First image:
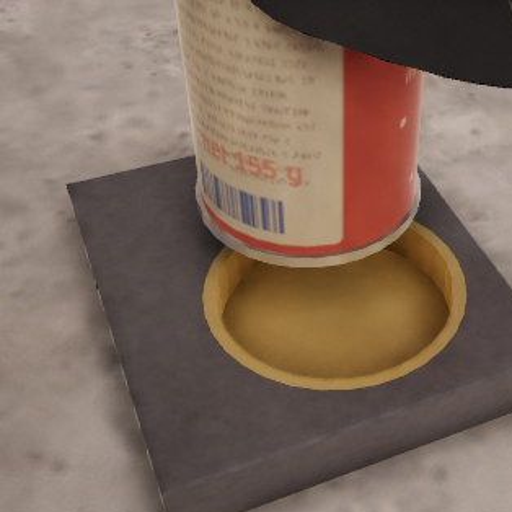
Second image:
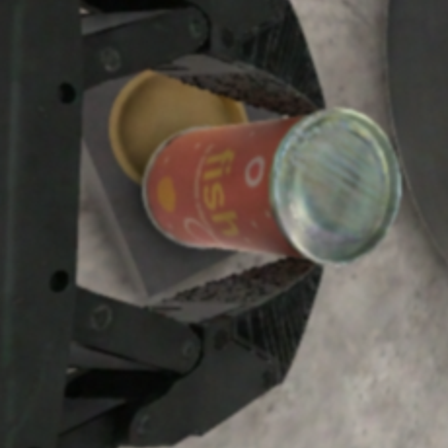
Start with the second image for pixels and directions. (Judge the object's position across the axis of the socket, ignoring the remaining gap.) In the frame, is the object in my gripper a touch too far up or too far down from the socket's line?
down
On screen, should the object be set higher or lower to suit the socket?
higher
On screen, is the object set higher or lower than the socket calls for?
lower
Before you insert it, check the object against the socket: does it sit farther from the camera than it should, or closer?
Farther
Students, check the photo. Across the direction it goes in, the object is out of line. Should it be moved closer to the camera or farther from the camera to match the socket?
Closer
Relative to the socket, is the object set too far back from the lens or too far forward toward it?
Too far back from the lens, 4 mm.
